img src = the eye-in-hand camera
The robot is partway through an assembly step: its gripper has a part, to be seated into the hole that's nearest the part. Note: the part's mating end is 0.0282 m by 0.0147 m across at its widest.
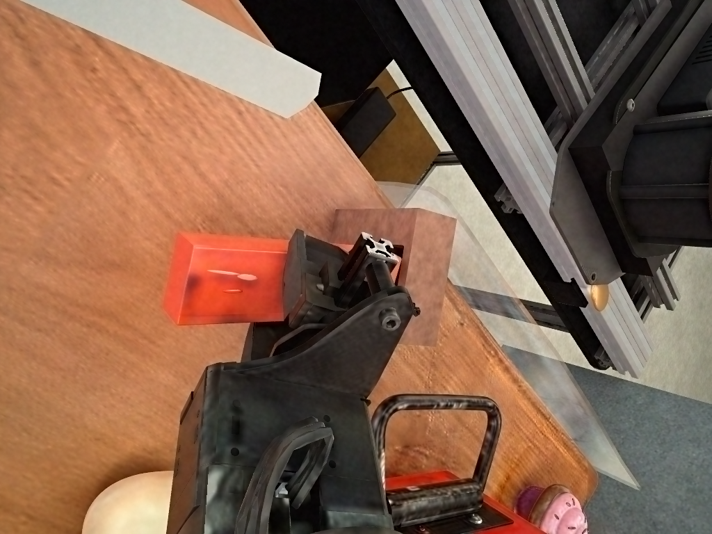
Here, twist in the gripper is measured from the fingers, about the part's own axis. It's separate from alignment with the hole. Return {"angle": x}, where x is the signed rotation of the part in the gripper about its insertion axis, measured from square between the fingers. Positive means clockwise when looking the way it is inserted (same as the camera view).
{"angle": -20}
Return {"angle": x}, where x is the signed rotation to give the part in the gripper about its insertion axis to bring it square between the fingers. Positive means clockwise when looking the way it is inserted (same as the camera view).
{"angle": 20}
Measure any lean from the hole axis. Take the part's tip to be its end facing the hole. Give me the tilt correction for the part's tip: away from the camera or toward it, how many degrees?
Toward the camera, 6°
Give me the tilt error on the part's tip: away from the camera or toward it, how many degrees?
Away from the camera, 6°
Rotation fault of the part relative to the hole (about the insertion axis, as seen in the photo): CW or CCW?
CW
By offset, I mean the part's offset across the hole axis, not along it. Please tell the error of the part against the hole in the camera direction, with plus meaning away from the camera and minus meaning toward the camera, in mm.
-2.1 mm
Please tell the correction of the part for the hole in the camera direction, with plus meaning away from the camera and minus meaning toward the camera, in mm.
+2.1 mm
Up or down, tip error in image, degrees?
Up 5°
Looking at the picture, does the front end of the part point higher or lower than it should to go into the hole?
higher
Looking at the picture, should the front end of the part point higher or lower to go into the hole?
lower
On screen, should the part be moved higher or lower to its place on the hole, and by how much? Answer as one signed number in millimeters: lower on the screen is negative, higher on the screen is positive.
+1.7 mm
